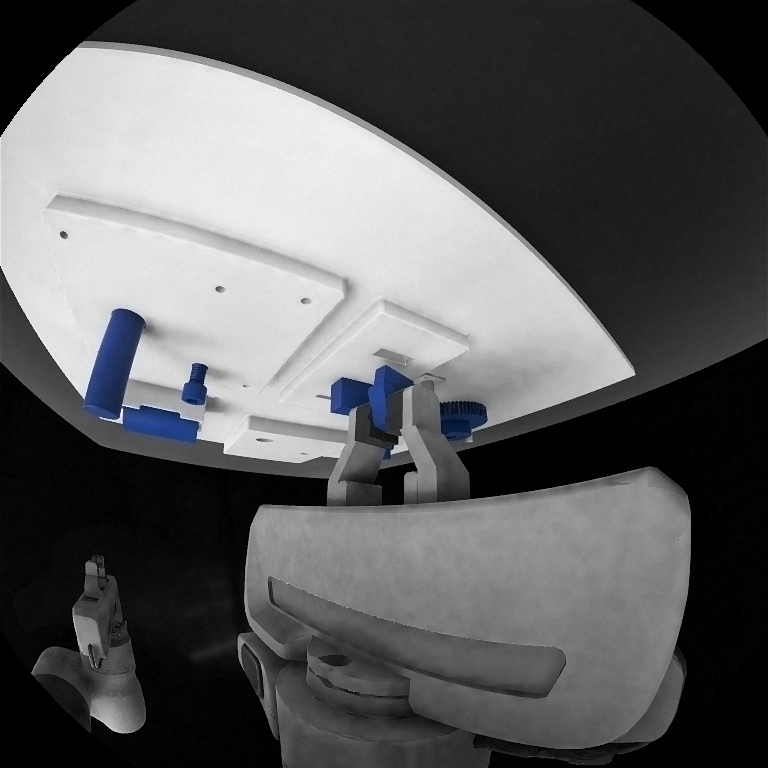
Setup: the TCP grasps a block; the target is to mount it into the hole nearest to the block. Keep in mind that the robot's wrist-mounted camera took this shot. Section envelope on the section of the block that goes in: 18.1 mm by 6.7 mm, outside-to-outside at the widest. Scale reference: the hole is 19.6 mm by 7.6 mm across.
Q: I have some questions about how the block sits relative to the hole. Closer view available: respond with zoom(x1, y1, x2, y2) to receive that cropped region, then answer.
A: zoom(340, 320, 440, 420)
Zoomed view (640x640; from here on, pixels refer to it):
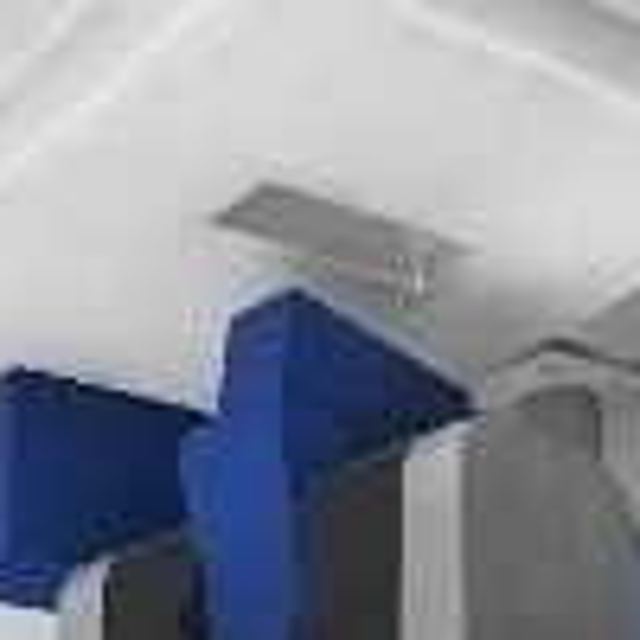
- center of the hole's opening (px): [348, 239]
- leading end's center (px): [352, 356]
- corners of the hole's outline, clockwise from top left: [205, 226], [268, 181], [486, 252], [420, 291]
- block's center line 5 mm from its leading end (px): [346, 417]
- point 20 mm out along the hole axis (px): [362, 502]
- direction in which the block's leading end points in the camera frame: [0.10, -0.86, 0.49]
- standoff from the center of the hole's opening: 7.6 mm
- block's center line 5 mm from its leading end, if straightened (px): [355, 421]
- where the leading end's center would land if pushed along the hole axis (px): [347, 262]

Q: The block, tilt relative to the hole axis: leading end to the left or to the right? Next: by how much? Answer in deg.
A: 7 deg right

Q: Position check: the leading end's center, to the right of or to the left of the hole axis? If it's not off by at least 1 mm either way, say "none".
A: none

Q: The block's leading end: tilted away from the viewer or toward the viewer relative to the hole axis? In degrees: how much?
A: 8 deg away

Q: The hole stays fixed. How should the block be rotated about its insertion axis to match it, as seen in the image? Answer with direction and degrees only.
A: counterclockwise 7 degrees

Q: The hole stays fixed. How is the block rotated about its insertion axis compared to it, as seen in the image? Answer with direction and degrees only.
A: clockwise 7 degrees

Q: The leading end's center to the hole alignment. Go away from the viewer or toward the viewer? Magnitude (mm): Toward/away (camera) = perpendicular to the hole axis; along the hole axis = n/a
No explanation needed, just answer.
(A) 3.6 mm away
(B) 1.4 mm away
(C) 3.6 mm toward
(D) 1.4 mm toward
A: C
